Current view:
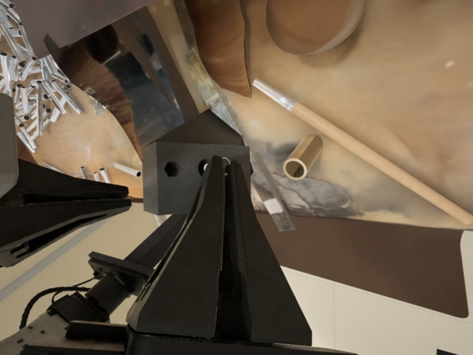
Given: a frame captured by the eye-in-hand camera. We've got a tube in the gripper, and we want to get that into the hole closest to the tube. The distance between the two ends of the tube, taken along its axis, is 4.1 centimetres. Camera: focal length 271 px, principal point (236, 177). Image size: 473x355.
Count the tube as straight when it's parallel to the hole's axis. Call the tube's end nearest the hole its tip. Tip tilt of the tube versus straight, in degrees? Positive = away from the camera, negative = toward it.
+15°
